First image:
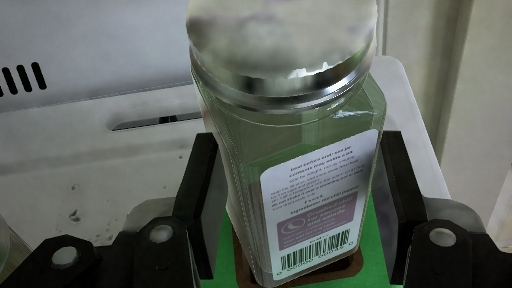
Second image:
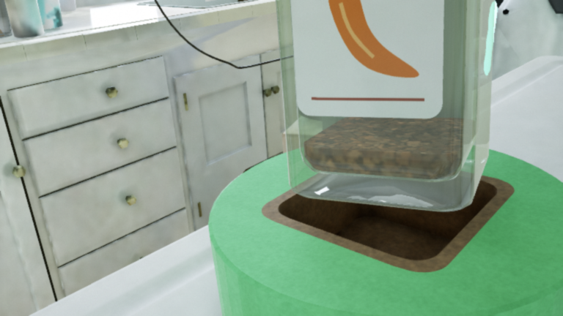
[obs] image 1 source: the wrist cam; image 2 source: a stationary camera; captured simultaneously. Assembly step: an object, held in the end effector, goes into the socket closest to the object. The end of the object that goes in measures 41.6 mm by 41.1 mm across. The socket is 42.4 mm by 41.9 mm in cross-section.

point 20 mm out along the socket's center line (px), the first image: x=286, y=200
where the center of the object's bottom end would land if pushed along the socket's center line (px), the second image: x=393, y=195
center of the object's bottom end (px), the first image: x=290, y=226
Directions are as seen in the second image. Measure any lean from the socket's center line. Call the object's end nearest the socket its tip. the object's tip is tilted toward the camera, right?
yes
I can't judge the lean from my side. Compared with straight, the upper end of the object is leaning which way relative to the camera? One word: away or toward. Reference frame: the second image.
away
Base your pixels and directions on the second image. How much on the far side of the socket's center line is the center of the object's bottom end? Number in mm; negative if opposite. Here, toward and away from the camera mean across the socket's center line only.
1.5
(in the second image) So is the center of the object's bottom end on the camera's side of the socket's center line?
no
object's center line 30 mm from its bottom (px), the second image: x=391, y=56
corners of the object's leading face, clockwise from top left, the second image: x=284, y=199, x=343, y=152, x=488, y=161, x=468, y=218
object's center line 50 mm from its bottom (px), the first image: x=286, y=153
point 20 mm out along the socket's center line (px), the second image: x=387, y=122
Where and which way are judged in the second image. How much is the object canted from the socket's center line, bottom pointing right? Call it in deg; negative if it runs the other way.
1
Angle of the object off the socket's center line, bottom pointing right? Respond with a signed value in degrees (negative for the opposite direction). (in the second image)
1
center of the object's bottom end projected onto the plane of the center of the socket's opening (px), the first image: x=291, y=233
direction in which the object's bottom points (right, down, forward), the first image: [0.08, 0.59, 0.80]
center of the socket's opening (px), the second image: x=387, y=198
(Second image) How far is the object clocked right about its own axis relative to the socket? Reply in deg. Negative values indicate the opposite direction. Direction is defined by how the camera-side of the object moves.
15
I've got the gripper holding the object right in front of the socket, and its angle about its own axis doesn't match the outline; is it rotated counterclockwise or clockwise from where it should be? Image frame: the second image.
It's rotated 15° counterclockwise from where it should be.
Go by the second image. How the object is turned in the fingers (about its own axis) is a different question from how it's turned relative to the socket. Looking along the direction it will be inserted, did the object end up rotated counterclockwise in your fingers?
Yes
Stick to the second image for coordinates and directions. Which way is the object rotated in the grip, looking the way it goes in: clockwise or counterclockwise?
counterclockwise
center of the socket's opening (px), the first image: x=292, y=228
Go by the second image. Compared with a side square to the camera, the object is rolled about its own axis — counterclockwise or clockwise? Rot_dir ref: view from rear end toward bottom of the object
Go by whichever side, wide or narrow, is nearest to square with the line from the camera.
clockwise
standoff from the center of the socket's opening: 4.7 mm
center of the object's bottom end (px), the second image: x=393, y=178
